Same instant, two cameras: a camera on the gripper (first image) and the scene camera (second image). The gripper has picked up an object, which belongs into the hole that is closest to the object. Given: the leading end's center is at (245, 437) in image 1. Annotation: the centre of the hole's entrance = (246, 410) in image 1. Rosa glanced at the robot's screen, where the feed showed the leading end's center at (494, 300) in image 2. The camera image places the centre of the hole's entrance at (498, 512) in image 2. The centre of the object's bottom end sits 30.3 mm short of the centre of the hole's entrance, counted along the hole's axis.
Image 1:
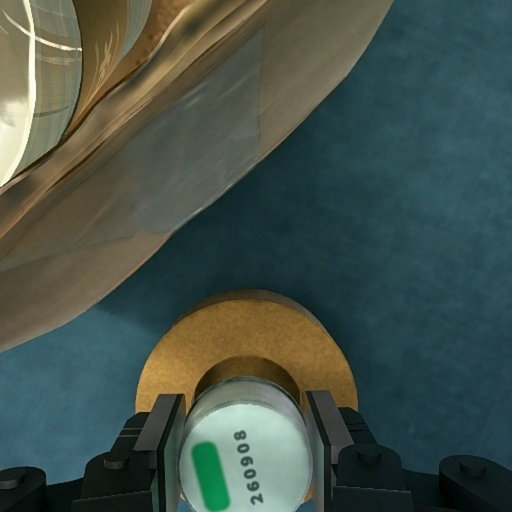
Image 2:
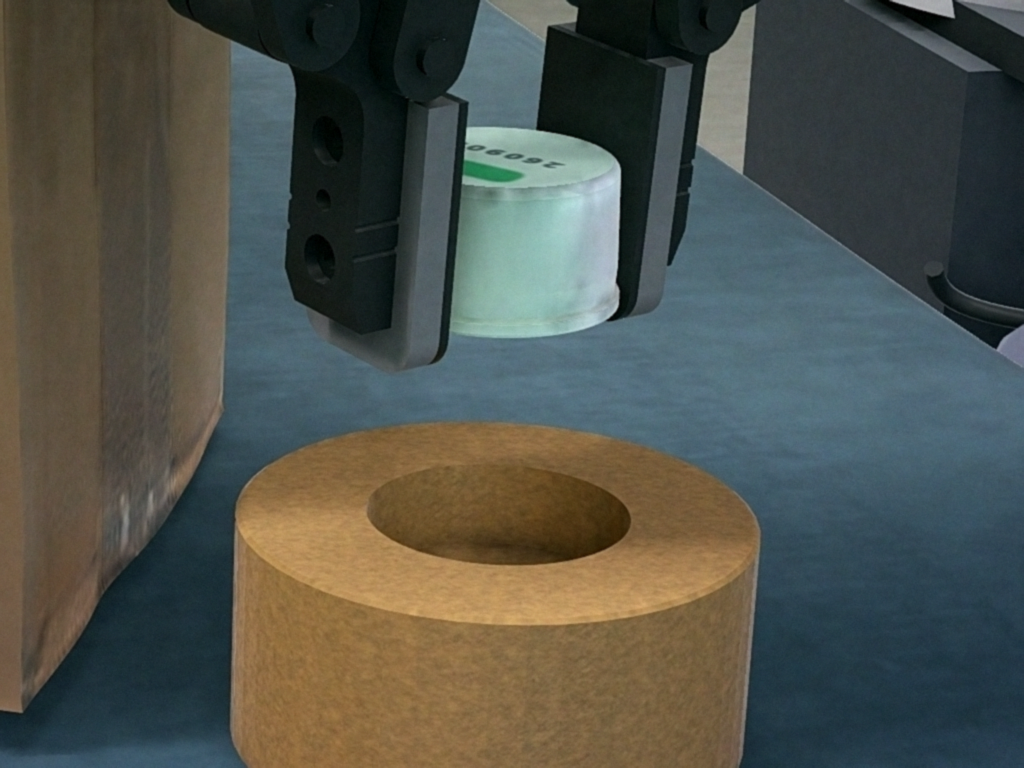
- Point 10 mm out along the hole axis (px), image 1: (246, 421)
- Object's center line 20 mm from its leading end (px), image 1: (244, 468)
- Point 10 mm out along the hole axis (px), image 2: (502, 445)
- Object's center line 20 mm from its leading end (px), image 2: (500, 157)
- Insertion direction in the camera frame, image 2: [-0.05, 0.94, 0.34]
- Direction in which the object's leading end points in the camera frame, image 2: [-0.05, 0.94, 0.33]
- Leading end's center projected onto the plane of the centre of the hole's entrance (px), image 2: (483, 506)
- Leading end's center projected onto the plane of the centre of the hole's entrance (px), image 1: (246, 402)
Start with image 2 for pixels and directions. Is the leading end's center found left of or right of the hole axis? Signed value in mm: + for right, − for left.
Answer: -2
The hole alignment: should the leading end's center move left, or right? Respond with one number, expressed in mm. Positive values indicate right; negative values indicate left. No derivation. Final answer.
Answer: 2
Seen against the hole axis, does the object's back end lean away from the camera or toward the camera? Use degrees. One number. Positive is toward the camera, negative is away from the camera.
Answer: -1
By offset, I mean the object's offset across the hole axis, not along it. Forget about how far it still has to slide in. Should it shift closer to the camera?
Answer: Yes
